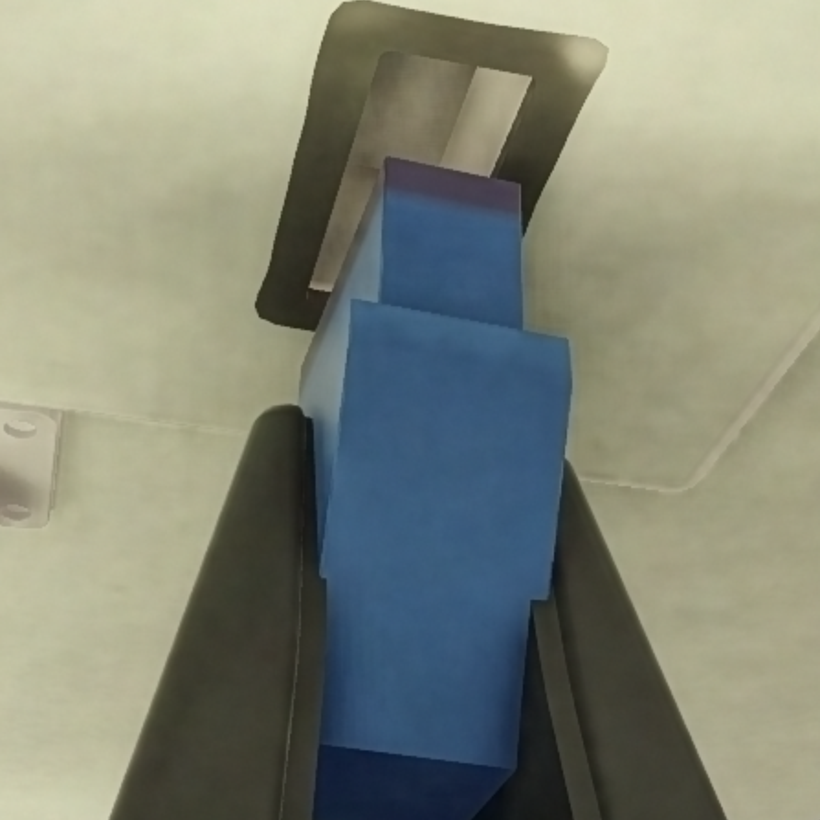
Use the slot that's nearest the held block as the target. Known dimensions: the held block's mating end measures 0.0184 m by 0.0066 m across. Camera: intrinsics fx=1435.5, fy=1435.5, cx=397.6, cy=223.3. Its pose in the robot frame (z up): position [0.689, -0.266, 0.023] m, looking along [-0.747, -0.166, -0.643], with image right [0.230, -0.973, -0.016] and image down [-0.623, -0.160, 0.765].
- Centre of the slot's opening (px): x=410, y=200
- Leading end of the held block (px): x=401, y=283
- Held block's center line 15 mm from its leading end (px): x=391, y=551
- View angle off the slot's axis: 49°
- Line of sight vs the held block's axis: 53°
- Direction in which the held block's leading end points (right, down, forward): [0.03, -0.77, 0.64]
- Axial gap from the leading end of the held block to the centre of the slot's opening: 2 mm
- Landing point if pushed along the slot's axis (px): x=402, y=252
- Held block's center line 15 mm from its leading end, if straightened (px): x=396, y=550
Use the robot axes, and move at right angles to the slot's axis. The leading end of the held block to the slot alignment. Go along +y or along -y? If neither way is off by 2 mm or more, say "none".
none
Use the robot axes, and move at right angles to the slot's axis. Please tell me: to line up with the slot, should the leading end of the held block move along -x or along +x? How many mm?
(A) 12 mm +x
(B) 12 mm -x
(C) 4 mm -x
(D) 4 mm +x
D
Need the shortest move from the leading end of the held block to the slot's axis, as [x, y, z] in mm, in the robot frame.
[4.1, 0.5, 0.0]
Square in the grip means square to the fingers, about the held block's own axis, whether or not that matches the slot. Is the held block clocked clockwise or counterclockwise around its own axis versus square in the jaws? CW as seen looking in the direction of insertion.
Clockwise
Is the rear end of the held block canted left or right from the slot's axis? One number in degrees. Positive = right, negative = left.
-1
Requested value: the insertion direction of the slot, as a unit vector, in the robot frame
[0.00, 0.00, -1.00]
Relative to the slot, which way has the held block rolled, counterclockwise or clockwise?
Clockwise
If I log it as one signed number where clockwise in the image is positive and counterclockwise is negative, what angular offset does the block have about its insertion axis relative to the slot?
2°
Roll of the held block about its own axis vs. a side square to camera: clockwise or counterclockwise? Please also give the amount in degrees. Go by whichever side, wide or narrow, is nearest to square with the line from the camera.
14° clockwise
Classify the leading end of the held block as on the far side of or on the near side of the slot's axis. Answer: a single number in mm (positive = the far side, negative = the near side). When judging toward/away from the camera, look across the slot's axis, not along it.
+4
